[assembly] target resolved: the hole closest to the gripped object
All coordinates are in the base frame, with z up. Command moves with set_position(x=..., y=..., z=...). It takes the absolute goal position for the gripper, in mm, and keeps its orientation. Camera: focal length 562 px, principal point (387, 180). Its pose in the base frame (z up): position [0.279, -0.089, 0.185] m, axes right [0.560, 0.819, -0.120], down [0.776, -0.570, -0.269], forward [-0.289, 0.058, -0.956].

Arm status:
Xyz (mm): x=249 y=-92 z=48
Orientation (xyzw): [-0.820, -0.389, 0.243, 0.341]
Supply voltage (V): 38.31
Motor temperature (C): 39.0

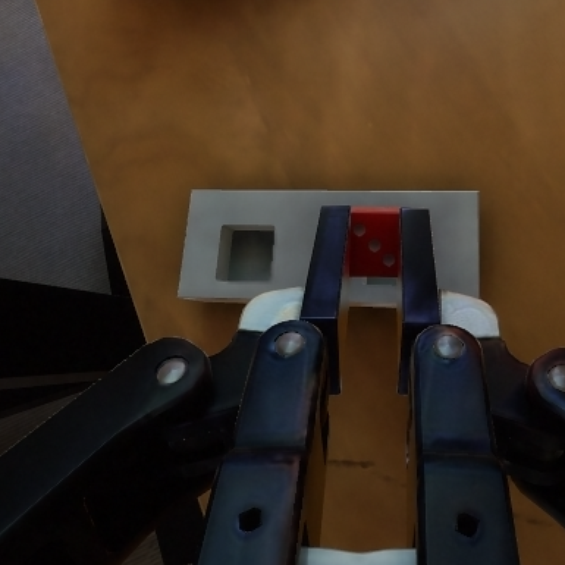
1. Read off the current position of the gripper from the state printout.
x=249 y=-92 z=48
